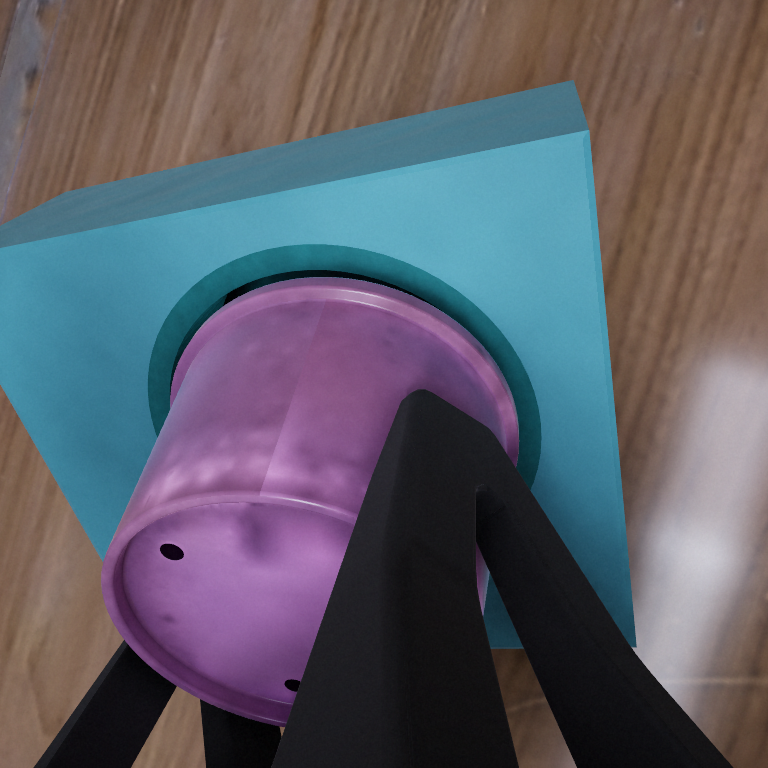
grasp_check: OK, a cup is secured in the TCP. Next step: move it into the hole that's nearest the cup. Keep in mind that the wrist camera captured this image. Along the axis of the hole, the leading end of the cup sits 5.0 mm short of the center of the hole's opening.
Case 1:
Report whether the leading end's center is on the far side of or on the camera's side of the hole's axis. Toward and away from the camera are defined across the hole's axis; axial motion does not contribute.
Camera's side
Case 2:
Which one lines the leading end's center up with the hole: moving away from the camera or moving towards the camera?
Away
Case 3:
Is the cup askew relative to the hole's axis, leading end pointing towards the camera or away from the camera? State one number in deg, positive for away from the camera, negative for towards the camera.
-3
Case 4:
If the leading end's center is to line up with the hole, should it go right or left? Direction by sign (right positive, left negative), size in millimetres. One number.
-0.8
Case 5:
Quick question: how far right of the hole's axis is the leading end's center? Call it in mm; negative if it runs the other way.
0.8
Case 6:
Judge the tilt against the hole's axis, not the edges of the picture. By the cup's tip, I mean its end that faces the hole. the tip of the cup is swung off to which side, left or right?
left
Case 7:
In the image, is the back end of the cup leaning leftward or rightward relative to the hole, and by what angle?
Rightward, 4°
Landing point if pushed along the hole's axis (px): (350, 414)
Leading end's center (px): (344, 430)
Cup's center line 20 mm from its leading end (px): (320, 513)
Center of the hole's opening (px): (337, 435)
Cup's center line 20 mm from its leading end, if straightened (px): (314, 505)
